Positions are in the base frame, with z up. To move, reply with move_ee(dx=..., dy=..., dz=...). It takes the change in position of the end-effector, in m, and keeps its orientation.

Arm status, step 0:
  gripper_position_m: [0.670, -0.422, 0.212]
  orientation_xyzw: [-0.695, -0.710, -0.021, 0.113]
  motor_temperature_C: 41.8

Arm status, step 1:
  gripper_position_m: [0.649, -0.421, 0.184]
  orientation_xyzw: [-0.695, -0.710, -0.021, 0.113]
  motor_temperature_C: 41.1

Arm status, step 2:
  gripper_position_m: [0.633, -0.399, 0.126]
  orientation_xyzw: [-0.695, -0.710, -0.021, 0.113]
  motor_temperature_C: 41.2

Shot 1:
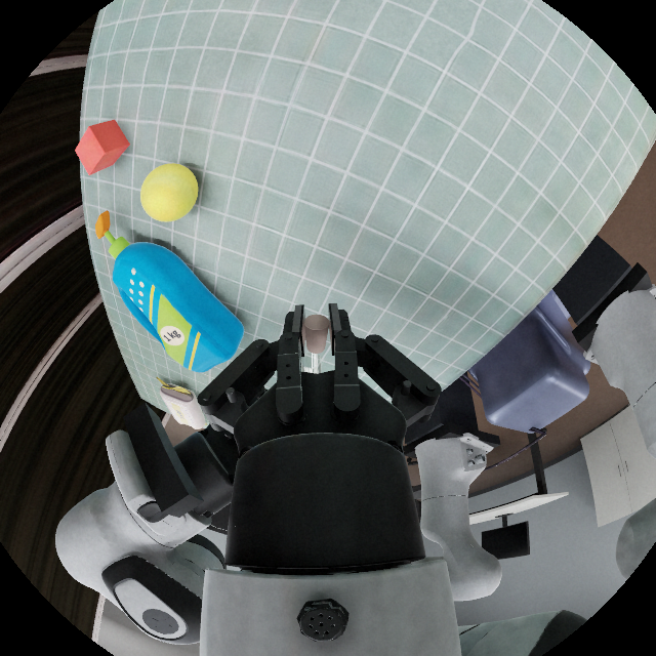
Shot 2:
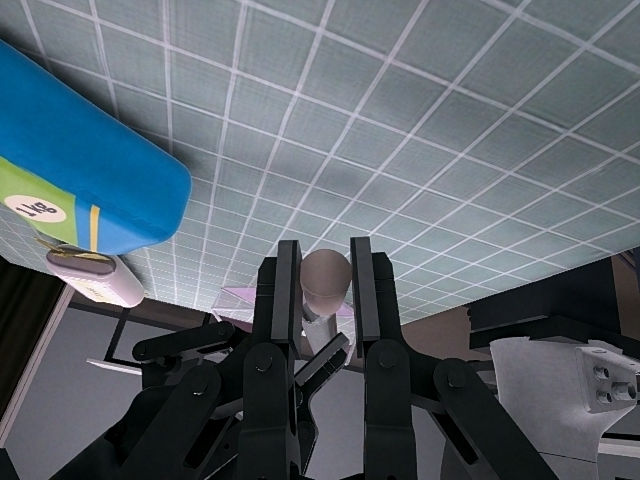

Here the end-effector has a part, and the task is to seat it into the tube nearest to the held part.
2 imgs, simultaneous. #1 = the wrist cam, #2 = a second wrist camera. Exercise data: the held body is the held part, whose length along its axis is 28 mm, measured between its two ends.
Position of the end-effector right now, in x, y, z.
[0.633, -0.399, 0.126]
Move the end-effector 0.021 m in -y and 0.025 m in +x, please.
move_ee(dx=0.025, dy=-0.021, dz=0.000)
